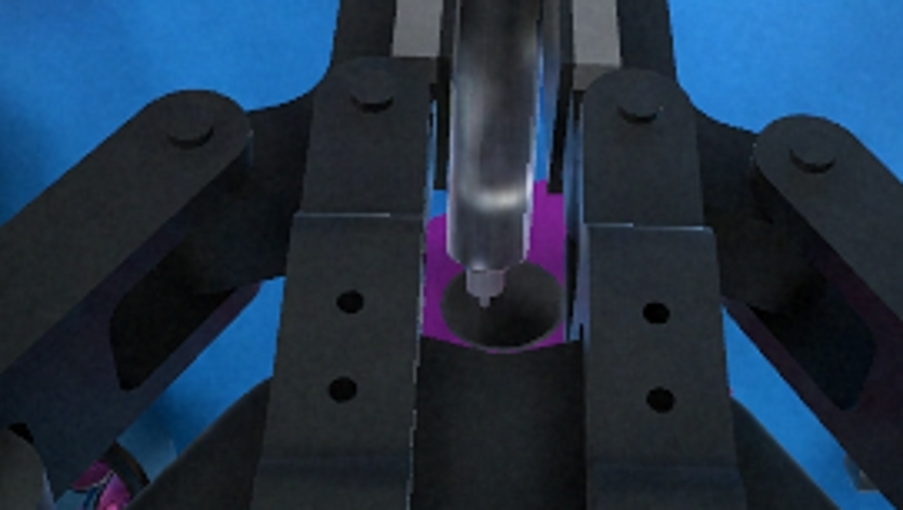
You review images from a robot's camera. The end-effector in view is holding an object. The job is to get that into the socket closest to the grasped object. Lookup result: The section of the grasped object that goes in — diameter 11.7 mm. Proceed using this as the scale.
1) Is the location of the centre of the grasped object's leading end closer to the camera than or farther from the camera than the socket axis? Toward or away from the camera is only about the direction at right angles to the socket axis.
closer
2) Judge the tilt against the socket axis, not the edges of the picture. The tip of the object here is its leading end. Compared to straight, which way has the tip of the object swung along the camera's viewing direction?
Toward the camera
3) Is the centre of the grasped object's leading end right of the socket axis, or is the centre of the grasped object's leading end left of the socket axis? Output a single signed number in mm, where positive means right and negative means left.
-2.9
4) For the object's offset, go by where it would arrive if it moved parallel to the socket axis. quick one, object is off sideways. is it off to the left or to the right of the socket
to the left
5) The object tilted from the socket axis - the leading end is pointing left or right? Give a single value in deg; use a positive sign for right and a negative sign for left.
-3.8
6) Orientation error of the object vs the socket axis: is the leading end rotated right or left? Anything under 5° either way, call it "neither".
neither
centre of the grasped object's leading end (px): [483, 306]
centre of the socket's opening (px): [503, 303]
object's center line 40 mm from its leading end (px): [498, 60]
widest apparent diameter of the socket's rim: 116 px
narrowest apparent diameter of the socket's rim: 86 px
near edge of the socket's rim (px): [504, 348]
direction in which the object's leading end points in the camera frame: [-0.07, 0.90, 0.42]
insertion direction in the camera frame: [-0.02, 0.80, 0.60]
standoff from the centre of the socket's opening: 1.8 mm
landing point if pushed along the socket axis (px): [484, 314]
